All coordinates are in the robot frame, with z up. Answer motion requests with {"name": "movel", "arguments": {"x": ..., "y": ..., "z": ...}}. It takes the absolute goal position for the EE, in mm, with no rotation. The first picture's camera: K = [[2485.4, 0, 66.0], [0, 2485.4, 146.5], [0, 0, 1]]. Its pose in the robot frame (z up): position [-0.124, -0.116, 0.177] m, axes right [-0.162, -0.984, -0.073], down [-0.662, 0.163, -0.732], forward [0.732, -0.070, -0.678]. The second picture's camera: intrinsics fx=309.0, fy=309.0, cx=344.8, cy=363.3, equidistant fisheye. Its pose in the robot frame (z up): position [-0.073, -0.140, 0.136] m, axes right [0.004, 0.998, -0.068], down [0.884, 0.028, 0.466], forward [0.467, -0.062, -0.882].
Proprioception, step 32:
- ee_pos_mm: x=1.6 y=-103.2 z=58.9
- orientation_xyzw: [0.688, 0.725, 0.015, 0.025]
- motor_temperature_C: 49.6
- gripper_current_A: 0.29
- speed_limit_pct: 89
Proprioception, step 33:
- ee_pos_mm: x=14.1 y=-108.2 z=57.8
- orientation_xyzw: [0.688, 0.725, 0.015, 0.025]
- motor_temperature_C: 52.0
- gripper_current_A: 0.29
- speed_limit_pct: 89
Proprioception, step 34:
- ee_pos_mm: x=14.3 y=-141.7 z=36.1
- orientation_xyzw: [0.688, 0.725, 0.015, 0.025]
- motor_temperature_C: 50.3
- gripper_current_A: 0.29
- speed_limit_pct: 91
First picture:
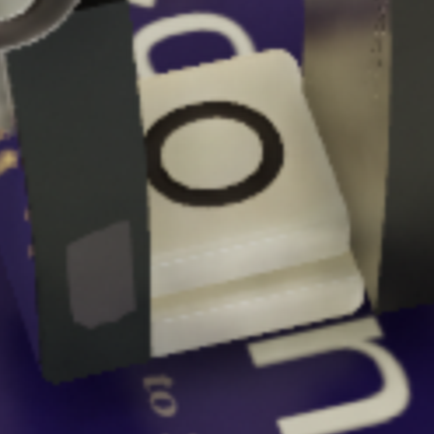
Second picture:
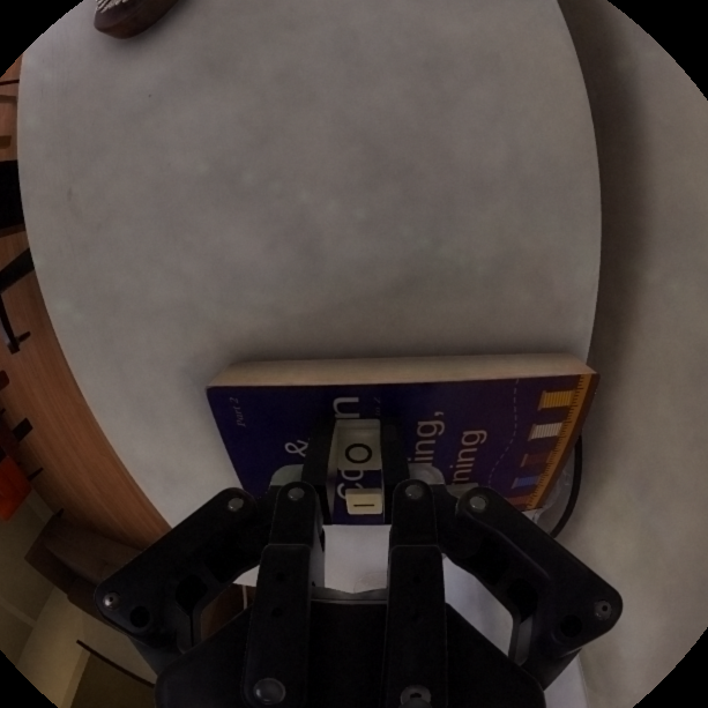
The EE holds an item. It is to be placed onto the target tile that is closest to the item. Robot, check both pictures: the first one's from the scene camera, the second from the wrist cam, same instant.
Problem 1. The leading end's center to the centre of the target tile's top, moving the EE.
{"name": "movel", "arguments": {"x": 12.3, "y": -142.0, "z": 34.2}}
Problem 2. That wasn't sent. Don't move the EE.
{"name": "movel", "arguments": {"x": 14.3, "y": -141.7, "z": 36.1}}
